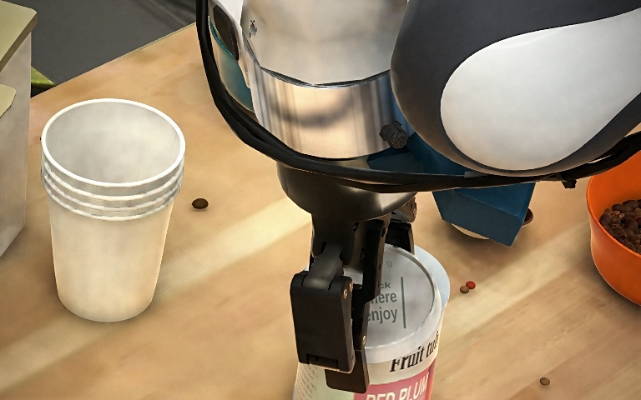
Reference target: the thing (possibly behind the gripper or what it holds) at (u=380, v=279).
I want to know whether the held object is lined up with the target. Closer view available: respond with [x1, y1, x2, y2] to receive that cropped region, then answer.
[230, 110, 520, 400]
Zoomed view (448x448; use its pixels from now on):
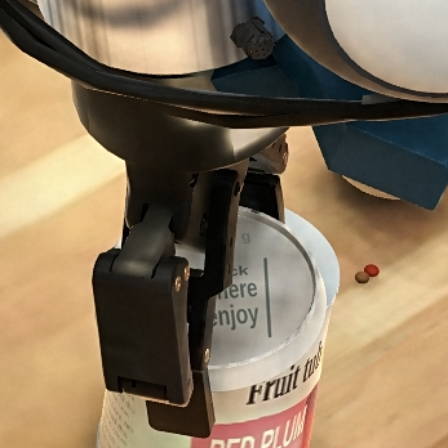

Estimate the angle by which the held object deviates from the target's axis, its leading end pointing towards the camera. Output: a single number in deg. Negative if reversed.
-8

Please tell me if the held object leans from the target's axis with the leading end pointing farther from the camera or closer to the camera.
farther

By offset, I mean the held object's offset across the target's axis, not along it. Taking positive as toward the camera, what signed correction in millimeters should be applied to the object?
-31.6 mm

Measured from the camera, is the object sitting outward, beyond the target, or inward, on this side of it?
Inward

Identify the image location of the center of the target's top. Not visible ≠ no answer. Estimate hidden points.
[232, 262]

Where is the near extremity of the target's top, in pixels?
[221, 334]

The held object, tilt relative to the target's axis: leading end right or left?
right

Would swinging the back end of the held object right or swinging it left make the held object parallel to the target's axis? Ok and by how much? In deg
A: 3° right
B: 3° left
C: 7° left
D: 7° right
D

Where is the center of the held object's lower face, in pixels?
[209, 303]

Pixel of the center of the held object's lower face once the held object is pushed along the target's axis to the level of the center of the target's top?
[207, 319]

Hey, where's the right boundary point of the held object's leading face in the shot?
[326, 312]

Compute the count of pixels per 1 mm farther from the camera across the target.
1.9

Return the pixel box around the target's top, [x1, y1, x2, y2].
[125, 192, 338, 335]

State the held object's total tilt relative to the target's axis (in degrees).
11
